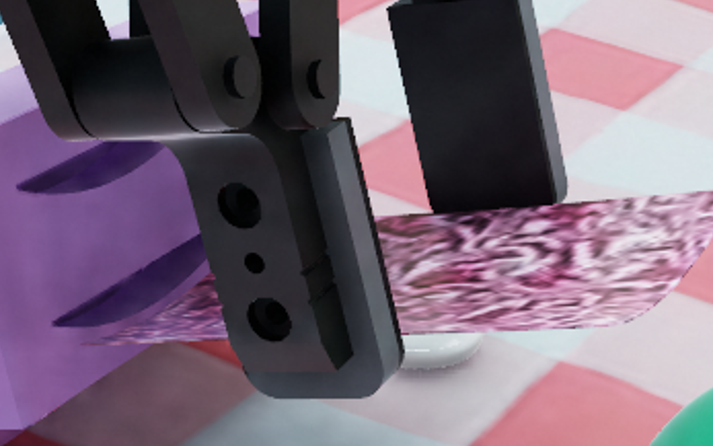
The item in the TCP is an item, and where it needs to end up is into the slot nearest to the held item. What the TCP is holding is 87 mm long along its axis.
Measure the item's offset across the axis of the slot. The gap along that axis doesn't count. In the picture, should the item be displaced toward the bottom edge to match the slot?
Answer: No
